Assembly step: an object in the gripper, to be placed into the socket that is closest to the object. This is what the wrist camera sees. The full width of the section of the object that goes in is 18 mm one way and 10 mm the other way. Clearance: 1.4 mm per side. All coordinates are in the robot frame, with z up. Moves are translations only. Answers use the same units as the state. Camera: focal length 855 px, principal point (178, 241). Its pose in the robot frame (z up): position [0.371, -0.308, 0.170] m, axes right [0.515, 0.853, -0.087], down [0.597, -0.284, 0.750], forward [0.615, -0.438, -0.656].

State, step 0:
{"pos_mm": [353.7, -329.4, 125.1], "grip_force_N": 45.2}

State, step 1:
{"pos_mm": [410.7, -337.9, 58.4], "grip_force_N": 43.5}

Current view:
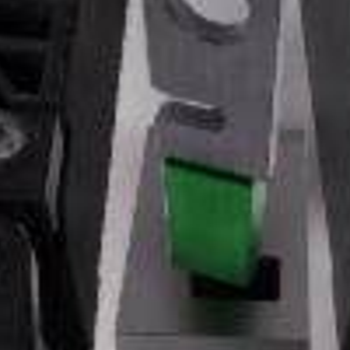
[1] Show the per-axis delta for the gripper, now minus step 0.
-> [57.0, -8.5, -66.7]

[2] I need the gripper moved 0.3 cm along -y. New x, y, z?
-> [410.7, -340.9, 58.4]

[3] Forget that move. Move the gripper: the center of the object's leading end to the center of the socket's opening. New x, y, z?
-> [416.0, -336.1, 59.8]
